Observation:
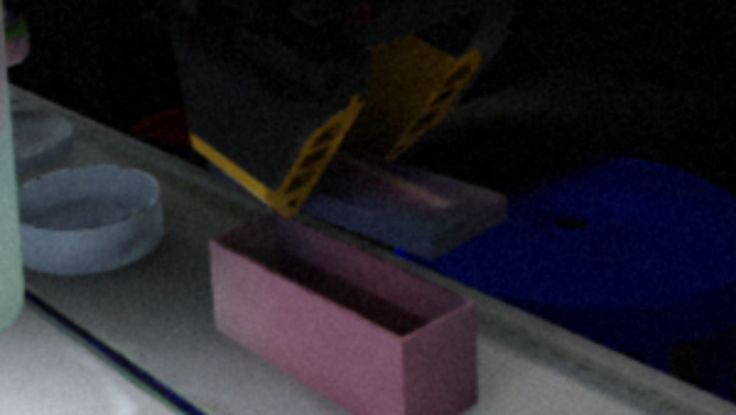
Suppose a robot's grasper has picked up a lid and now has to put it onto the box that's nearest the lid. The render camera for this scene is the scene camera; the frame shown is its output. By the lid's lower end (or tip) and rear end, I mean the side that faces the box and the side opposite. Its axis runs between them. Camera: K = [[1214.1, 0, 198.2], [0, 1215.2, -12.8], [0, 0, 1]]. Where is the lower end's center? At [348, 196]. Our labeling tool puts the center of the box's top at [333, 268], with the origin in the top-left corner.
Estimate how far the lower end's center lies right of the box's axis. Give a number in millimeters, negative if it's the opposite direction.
6.3
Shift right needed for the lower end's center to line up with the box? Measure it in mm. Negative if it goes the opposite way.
-6.3
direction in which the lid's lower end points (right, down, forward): [0.08, 0.97, 0.24]
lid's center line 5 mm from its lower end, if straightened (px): [348, 182]
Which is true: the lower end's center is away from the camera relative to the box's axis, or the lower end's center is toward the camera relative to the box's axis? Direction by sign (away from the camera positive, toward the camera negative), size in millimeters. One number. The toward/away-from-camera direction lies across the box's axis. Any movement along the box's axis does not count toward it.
2.9
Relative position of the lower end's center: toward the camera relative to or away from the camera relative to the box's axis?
away
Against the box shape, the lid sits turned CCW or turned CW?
CCW
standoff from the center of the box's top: 24.3 mm
